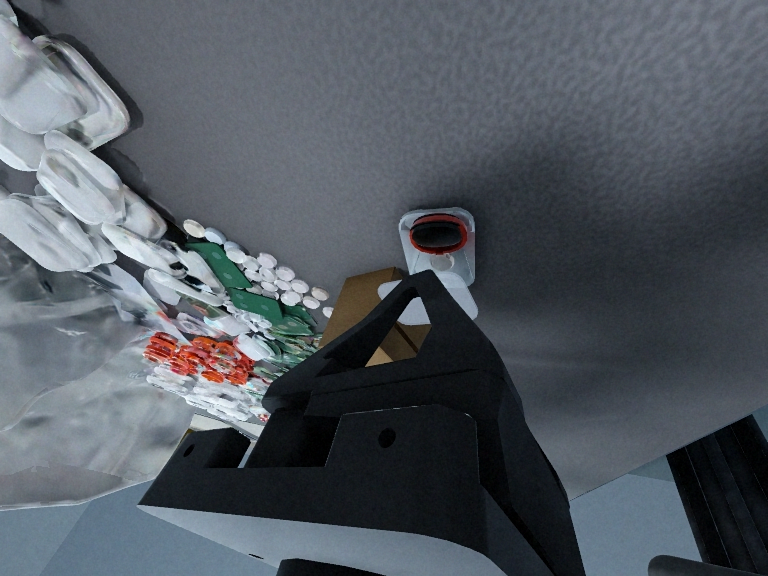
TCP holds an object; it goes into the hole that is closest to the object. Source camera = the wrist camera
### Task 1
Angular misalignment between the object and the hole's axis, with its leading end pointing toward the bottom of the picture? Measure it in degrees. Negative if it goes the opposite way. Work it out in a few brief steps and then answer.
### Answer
Leading end at [387, 306]
30 mm back along its center line: [436, 300]
If it were straight, that would be at [439, 298]
The difference has a component of 1.8 px toward the bottom of the picture
At about 2.04 px/mm, that's 1.8 / 2.04 = 0.9 mm
Its back end leans asin(0.9 / 30) = 2° that way, so its leading end points toward the top of the picture
=> -2

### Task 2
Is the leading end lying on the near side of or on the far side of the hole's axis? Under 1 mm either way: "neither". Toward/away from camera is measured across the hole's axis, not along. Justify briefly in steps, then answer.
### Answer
Leading end at [387, 306], hole at [407, 339]
Gap along the axis ≈ 1.1 mm
Pushed straight in, it lands at [386, 306]
Its miss has a component of 17.2 px to the near side
Scale that way ≈ 0.84 px/mm
Offset = 17.2 / 0.84 = 20.5 mm
=> near side

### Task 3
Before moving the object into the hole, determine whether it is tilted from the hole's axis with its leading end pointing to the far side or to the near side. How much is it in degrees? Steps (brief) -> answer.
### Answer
If it were straight, the object would be seen about 60° from end-on
It's seen about 53° from end-on
Its back end leans 60 - 53 = 7° to the near side, so its leading end points to the far side
=> 7° to the far side

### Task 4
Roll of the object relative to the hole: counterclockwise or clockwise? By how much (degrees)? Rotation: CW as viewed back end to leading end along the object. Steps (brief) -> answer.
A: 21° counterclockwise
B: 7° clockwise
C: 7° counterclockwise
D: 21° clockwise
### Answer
Across its leading end, its midline runs from [376, 290] to [398, 321]
Matched to the hole, that would run from [375, 292] to [399, 319]
So it's rolled about 7° clockwise
=> B
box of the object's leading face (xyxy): [375, 289, 399, 322]
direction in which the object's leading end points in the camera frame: [-0.79, 0.14, 0.60]
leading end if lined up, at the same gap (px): [409, 339]
